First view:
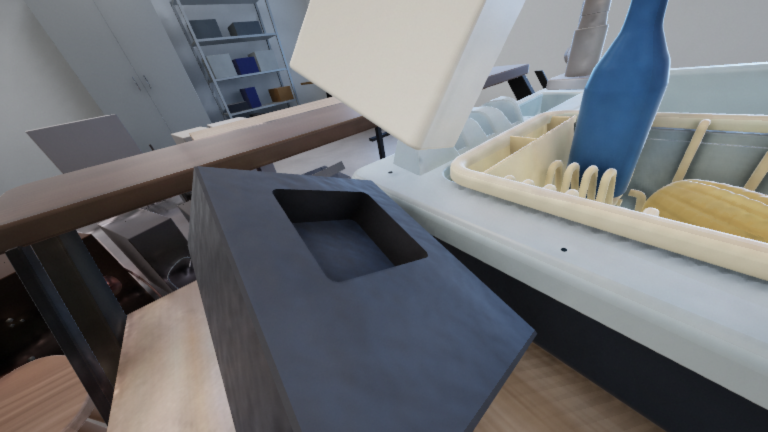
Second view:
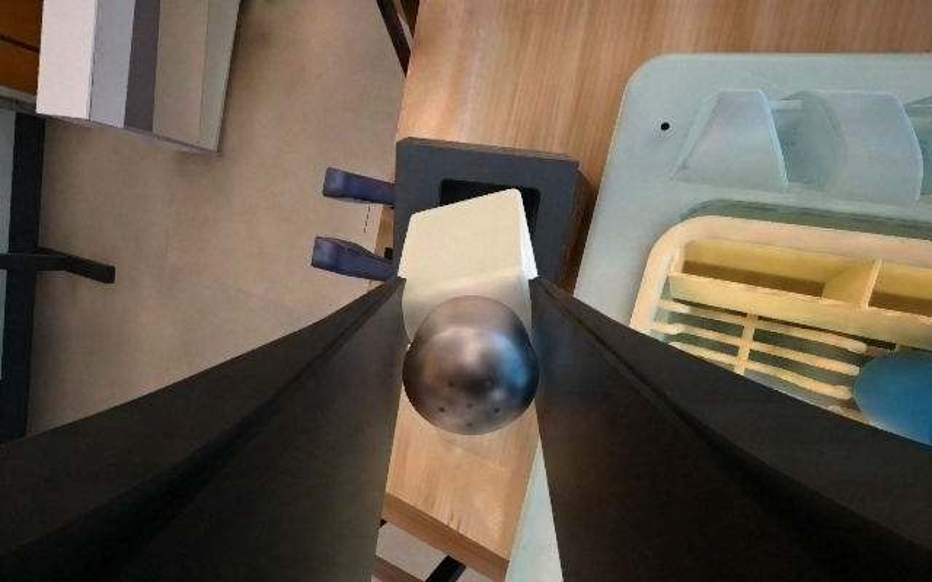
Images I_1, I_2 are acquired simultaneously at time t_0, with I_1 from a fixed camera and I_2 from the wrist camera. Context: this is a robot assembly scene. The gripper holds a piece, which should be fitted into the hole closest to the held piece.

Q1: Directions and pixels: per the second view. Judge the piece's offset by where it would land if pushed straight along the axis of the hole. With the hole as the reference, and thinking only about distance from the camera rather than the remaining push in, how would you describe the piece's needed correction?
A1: Further from the camera
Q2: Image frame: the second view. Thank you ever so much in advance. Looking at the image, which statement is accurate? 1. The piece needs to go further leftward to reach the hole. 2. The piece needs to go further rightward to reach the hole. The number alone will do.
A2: 2
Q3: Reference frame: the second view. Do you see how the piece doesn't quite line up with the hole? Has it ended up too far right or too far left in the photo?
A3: It's ended up too far left.
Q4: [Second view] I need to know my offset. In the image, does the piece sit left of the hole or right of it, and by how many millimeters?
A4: Left of it, 2.9 mm
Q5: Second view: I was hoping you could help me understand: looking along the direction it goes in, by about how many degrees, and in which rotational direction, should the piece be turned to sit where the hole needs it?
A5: 20° clockwise
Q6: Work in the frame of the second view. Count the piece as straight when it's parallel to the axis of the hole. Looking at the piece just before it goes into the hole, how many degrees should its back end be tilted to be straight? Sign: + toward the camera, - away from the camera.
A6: +2°
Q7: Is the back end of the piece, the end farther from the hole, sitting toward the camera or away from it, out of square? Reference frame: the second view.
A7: Away from it
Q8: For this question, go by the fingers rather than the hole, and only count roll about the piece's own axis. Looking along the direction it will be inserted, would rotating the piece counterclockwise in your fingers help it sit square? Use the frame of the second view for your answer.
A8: No
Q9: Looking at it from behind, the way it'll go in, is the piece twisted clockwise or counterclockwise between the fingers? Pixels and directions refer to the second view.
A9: counterclockwise
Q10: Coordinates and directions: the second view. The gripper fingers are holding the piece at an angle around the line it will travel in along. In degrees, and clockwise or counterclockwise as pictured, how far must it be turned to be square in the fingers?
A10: 15 degrees, clockwise
